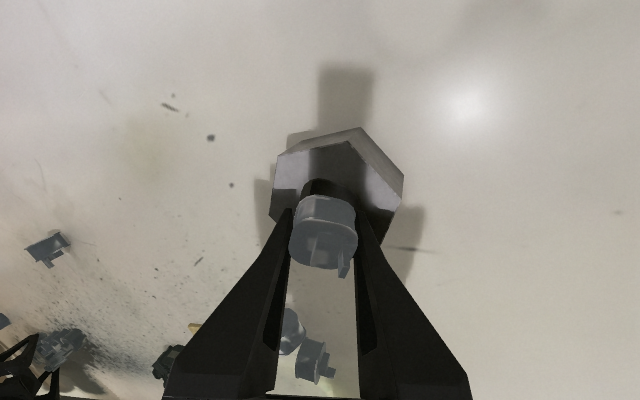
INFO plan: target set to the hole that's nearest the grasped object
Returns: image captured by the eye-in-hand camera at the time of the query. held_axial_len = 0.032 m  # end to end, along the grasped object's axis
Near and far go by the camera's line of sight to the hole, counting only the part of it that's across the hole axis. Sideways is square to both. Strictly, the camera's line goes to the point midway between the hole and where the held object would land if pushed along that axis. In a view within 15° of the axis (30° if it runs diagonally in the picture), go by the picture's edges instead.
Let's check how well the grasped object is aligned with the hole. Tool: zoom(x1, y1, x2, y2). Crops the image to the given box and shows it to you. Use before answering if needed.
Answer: zoom(250, 140, 410, 300)
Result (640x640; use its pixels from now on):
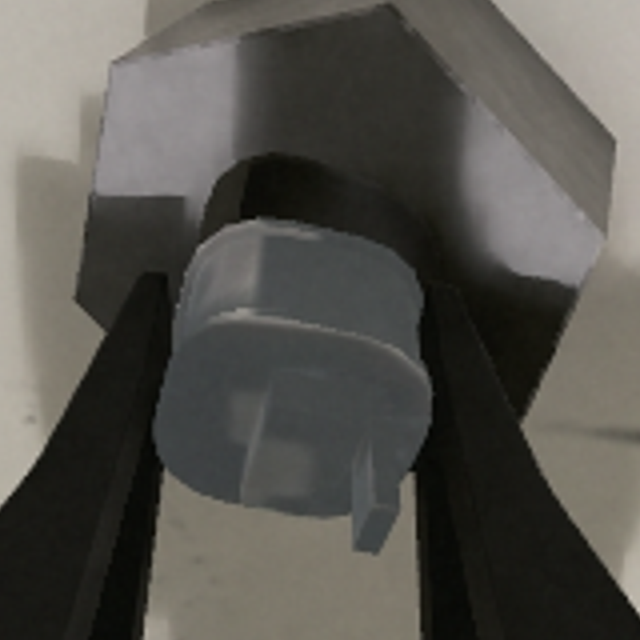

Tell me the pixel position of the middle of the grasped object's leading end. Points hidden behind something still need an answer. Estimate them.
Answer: [295, 320]

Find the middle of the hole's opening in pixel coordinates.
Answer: [310, 274]

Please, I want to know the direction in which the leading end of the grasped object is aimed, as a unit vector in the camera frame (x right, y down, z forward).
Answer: [0.04, -0.57, 0.82]

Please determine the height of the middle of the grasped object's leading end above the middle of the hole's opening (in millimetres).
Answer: 6

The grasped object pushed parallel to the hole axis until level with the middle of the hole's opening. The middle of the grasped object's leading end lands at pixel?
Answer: [309, 298]

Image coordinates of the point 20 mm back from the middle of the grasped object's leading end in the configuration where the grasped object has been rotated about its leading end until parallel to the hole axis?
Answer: [245, 405]

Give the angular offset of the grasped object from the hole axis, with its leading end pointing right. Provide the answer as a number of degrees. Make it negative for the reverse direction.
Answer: -18

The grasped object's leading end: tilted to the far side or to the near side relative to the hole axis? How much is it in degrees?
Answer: 1° to the near side

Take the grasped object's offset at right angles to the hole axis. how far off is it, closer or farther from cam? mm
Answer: farther, 3 mm
